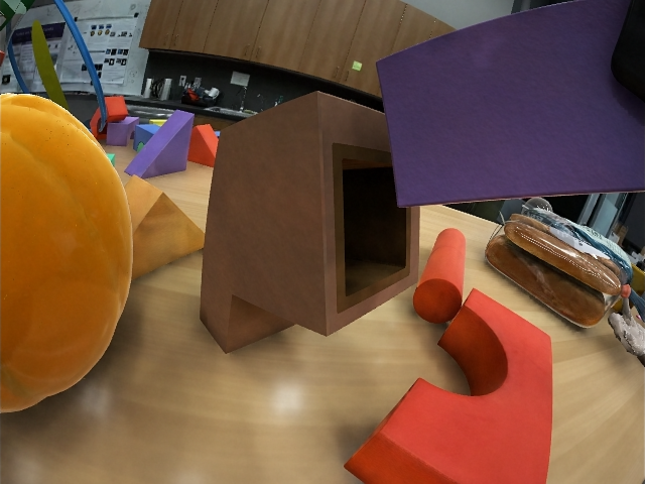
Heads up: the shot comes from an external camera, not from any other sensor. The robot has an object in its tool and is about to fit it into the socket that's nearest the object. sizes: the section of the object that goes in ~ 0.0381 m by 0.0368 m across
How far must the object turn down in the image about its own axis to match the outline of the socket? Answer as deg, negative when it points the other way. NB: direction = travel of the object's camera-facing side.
1
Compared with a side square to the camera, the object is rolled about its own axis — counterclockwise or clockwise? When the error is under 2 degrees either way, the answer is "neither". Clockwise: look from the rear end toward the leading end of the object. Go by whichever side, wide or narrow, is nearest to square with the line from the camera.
Clockwise
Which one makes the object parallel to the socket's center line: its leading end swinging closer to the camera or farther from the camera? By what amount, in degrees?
Closer, 1 degree
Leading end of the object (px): [419, 140]
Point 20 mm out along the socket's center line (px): [438, 227]
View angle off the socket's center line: 58 degrees
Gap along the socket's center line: 15 mm
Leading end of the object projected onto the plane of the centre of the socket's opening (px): [376, 144]
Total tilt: 7 degrees
